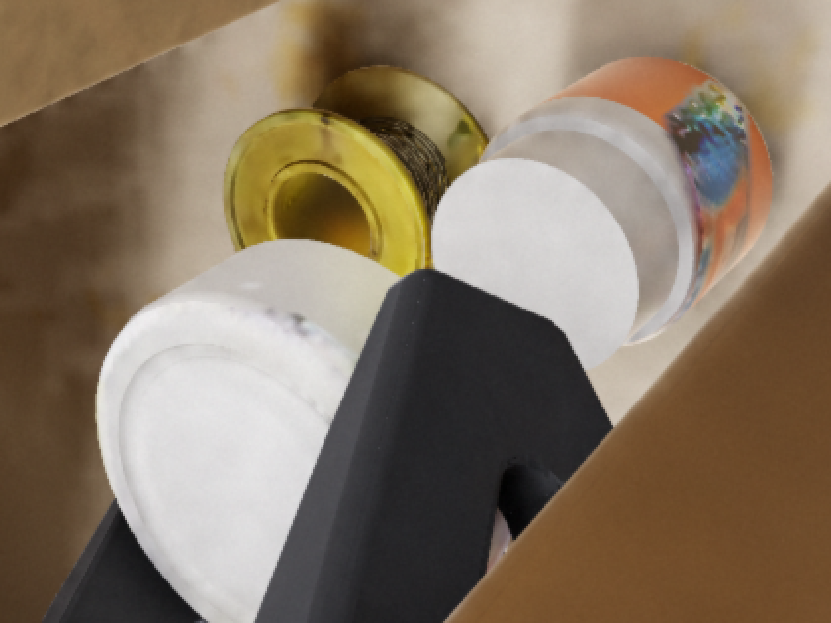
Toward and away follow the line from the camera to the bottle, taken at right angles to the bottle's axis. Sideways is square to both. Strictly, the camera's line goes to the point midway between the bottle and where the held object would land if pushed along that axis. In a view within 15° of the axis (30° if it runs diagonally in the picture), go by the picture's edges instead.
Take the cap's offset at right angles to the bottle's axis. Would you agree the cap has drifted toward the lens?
Yes

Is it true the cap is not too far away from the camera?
Yes
